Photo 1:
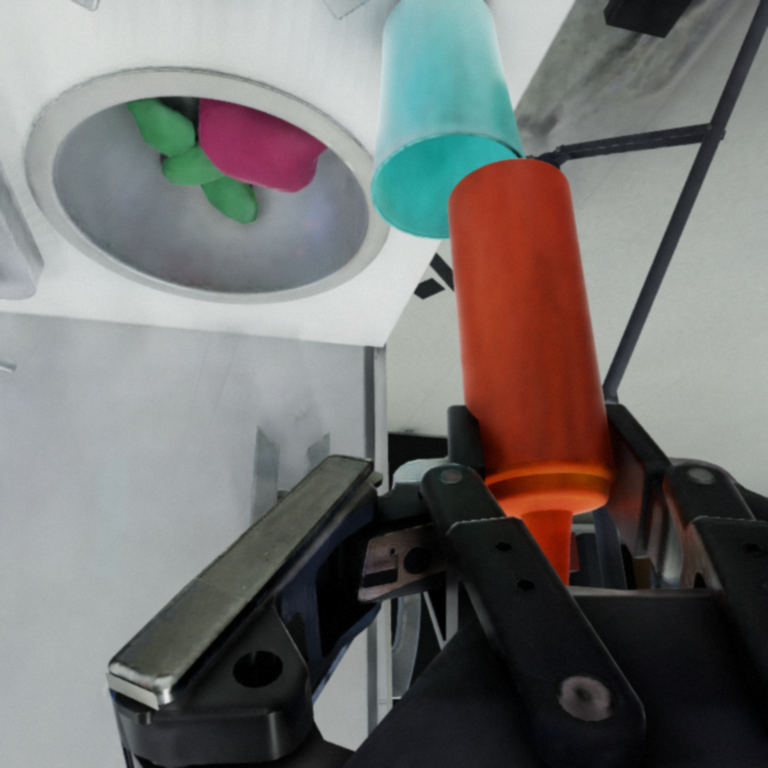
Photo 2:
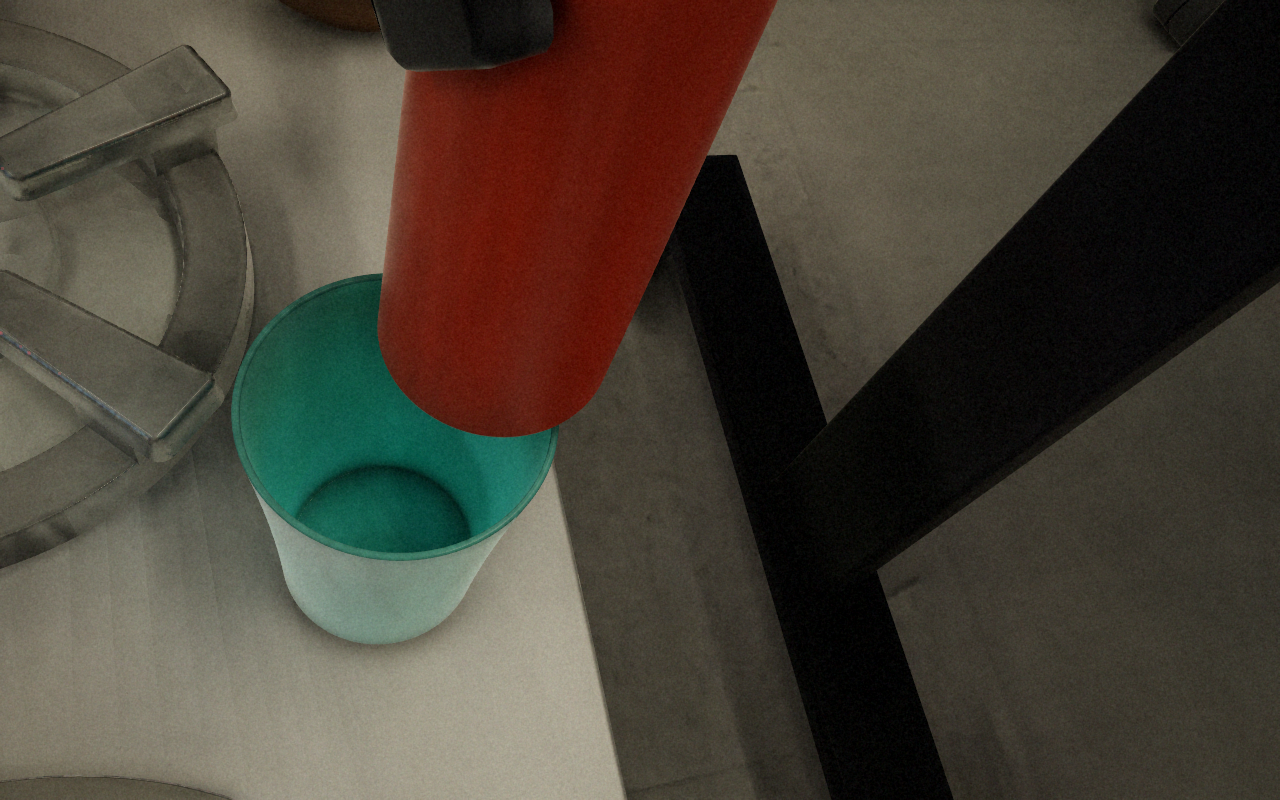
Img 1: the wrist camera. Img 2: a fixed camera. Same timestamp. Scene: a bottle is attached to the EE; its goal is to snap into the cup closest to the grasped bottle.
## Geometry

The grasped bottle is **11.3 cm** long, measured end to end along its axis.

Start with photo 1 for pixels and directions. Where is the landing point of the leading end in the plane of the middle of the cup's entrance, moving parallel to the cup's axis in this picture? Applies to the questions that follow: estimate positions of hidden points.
[505, 183]
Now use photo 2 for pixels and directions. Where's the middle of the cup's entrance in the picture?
[401, 406]
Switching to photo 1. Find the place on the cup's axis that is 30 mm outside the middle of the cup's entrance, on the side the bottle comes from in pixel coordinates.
[455, 276]
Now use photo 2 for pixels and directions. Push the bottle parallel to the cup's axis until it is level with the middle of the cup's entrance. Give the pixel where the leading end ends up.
[490, 354]
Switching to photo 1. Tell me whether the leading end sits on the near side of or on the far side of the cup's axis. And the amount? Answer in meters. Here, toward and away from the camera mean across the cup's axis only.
Near side, 0.001 m
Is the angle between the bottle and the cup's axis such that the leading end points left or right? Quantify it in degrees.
0 degrees
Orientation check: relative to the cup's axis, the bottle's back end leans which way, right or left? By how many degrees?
0 degrees
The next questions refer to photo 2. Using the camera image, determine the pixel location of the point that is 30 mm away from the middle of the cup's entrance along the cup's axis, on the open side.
[416, 301]
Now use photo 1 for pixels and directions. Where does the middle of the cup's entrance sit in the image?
[449, 192]
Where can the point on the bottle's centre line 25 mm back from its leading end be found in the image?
[516, 270]
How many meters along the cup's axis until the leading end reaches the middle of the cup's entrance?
0.006 m
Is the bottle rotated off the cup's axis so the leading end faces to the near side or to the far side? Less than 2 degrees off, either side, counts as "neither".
neither
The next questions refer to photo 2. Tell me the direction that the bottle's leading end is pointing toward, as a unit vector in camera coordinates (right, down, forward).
[-0.26, 0.45, 0.86]
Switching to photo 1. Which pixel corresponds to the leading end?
[507, 198]
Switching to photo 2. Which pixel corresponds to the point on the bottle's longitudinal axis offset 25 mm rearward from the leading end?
[522, 242]
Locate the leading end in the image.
[495, 336]
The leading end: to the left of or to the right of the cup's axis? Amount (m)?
Right, 0.012 m
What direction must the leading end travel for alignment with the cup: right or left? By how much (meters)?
Left, 0.012 m
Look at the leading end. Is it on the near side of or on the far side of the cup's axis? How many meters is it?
Far side, 0.012 m
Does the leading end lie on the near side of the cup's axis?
No
